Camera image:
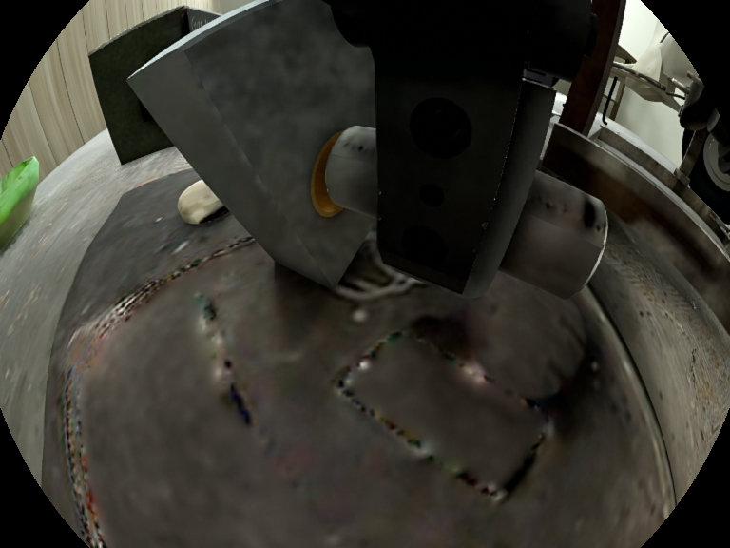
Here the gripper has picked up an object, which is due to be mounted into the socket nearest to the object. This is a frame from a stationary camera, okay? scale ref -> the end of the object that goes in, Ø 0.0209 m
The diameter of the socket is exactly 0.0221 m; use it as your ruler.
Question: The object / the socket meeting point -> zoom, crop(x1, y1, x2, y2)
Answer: crop(210, 0, 640, 430)
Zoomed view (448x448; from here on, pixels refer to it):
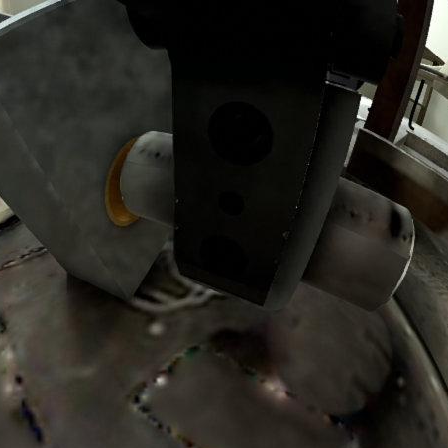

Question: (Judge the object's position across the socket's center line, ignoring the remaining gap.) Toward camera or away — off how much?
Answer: 5.0 mm toward the camera.

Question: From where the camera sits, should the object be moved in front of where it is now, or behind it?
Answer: behind

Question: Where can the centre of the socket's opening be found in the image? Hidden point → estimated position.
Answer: (134, 181)

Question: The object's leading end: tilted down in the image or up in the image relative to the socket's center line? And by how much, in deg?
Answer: 1° down

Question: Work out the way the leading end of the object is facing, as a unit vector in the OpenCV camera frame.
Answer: [-0.86, -0.38, 0.34]

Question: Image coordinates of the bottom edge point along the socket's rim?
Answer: (124, 221)

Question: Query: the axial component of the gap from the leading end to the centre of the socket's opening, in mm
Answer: 4.6

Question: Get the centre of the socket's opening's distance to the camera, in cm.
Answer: 7.6 cm

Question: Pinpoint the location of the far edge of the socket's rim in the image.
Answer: (153, 186)

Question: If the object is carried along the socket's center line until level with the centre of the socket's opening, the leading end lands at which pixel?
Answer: (127, 168)

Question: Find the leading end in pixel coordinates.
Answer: (143, 172)

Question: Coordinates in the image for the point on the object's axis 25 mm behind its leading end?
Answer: (244, 200)
